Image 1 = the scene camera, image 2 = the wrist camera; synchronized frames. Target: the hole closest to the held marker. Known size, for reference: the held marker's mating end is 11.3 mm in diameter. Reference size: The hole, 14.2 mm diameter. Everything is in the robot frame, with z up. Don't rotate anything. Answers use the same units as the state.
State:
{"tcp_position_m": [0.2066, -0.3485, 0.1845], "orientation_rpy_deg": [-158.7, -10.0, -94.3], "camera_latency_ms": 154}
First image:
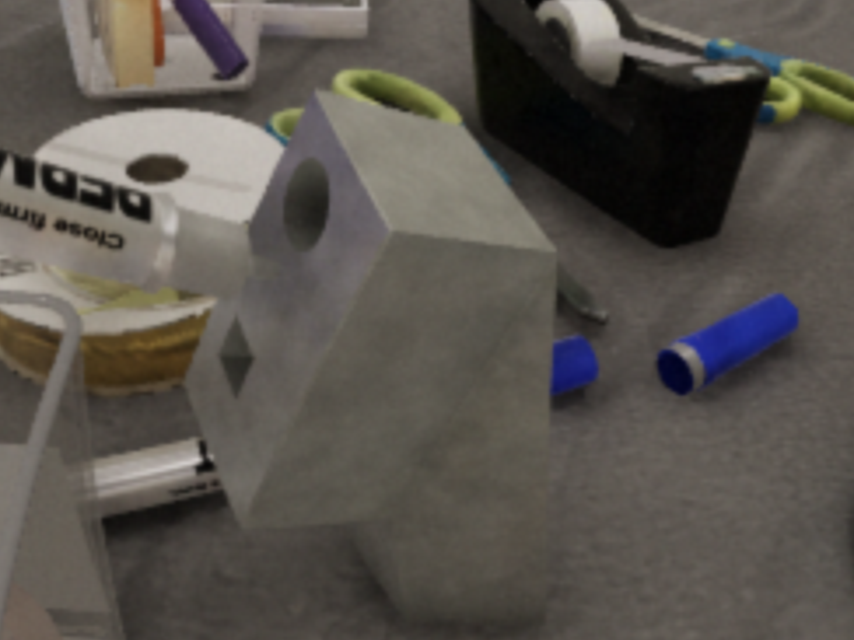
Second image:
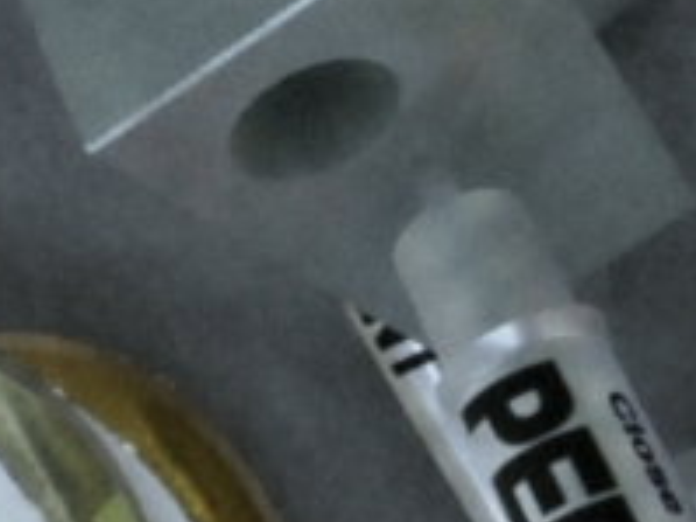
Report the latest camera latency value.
154 ms
